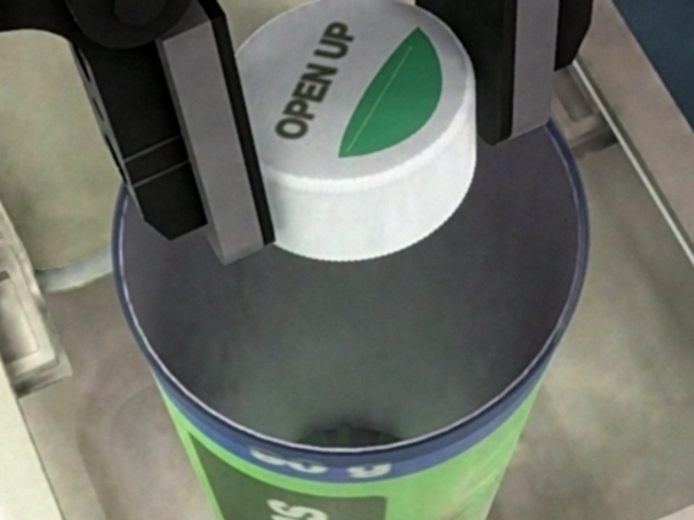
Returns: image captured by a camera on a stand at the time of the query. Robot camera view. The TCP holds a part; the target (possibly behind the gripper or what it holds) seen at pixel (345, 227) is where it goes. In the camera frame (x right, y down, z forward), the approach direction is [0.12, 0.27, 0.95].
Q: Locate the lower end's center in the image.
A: [351, 162]

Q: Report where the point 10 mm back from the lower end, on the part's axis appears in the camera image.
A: [345, 107]

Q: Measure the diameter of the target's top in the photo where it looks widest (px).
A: 481

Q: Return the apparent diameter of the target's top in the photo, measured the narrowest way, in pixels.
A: 432

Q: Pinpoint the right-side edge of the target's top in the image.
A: [591, 218]

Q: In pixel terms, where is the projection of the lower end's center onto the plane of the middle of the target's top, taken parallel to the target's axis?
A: [351, 227]

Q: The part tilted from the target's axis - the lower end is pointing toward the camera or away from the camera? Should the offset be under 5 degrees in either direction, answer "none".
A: toward

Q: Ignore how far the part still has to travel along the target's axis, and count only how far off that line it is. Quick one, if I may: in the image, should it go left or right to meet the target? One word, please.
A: left

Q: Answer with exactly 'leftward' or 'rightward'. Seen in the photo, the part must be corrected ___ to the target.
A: leftward

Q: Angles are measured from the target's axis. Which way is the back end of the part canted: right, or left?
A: It's canted left.
